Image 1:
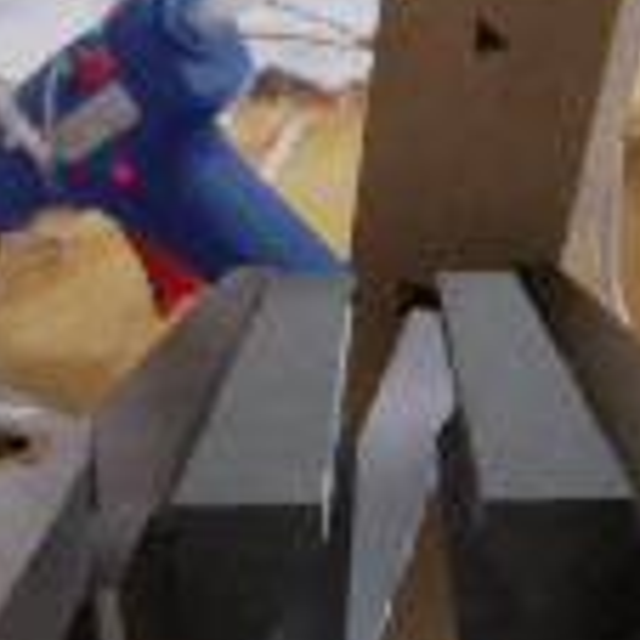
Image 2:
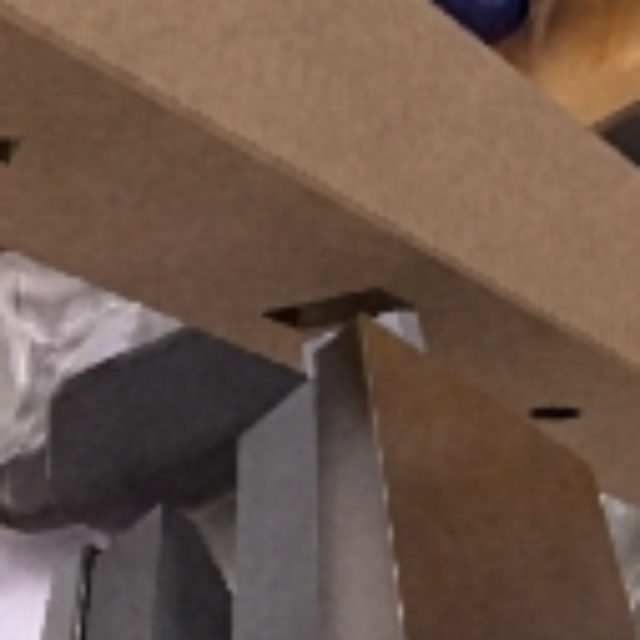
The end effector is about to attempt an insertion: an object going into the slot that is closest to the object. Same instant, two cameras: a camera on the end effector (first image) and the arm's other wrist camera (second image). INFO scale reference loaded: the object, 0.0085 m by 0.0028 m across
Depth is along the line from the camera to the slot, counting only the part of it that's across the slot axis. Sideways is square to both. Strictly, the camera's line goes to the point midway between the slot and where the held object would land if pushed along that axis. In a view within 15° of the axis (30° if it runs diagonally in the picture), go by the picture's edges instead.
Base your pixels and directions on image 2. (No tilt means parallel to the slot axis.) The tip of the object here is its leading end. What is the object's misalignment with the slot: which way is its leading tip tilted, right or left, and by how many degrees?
Left, 14 degrees
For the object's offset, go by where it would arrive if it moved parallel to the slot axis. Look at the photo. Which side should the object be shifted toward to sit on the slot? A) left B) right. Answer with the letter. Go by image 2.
A
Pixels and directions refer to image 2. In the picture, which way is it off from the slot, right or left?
right
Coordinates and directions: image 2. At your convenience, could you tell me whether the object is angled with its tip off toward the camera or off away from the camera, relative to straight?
Toward
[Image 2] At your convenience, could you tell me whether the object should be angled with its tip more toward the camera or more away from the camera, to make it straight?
Away
